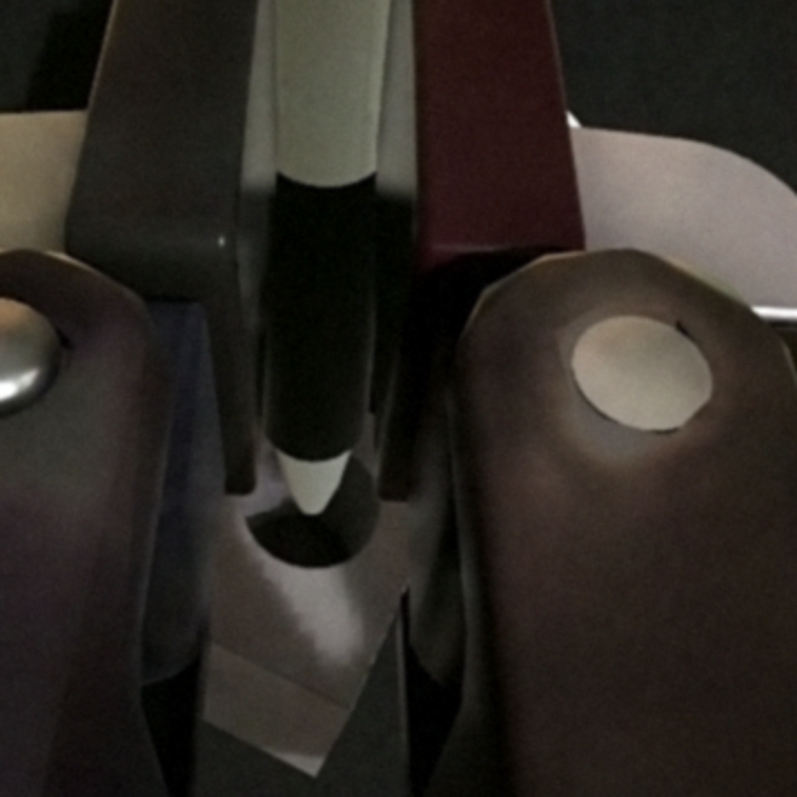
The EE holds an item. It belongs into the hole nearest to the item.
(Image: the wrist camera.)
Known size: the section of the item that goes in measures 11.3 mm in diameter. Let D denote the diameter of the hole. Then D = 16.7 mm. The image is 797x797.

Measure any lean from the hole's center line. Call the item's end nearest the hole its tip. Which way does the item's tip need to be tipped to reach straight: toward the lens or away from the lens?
Away from the lens, by 4°.
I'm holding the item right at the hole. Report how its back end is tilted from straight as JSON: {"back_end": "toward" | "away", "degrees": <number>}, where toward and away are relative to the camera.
{"back_end": "away", "degrees": 4}
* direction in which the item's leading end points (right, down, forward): [-0.03, 0.60, 0.80]
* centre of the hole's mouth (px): [311, 502]
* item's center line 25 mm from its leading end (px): [315, 376]
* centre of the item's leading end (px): [311, 501]
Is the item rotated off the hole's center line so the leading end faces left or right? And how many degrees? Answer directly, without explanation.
6 deg right
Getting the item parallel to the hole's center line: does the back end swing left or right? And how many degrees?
6 deg right
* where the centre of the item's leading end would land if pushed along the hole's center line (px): [310, 504]
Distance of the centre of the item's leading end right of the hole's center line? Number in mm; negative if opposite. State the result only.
0.0
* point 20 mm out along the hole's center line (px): [331, 423]
